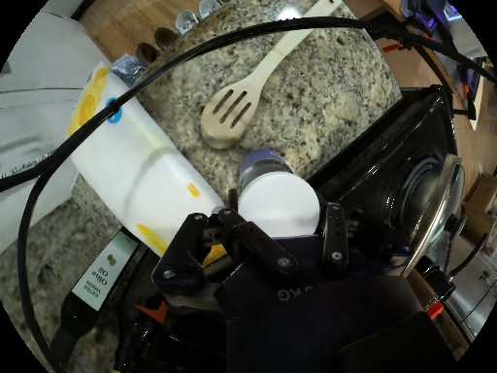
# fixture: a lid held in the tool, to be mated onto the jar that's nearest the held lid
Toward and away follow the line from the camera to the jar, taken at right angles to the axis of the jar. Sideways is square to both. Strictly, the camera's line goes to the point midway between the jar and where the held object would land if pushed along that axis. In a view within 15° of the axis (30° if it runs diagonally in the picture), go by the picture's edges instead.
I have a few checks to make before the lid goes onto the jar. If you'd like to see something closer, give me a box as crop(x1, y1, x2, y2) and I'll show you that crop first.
crop(190, 120, 350, 280)
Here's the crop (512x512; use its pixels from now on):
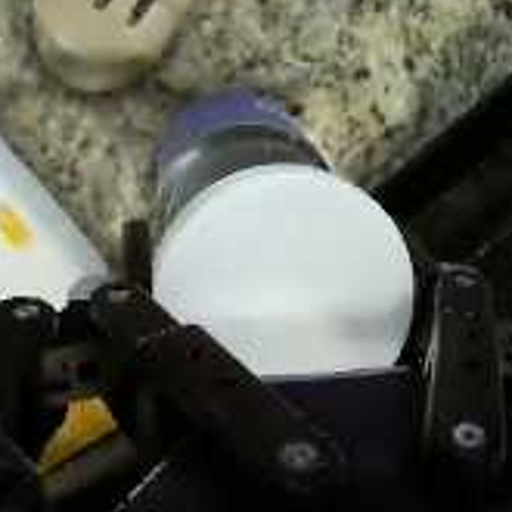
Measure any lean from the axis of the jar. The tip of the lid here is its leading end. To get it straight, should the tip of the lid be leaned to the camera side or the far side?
Lean it 10° to the camera side.
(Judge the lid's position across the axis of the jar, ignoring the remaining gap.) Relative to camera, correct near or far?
Far
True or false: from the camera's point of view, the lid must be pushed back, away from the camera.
True
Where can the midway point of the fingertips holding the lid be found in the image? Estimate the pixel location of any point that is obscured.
(258, 242)
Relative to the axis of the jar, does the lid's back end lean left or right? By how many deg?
5° right
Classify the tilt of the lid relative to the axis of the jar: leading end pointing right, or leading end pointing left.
left
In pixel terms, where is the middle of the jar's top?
(256, 236)
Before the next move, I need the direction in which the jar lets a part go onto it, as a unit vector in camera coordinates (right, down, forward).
[-0.05, -0.37, 0.93]
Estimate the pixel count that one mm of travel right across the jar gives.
3.1
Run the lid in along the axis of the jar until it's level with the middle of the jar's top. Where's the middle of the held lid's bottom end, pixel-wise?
(252, 226)
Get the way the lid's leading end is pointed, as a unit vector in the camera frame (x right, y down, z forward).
[-0.07, -0.18, 0.98]
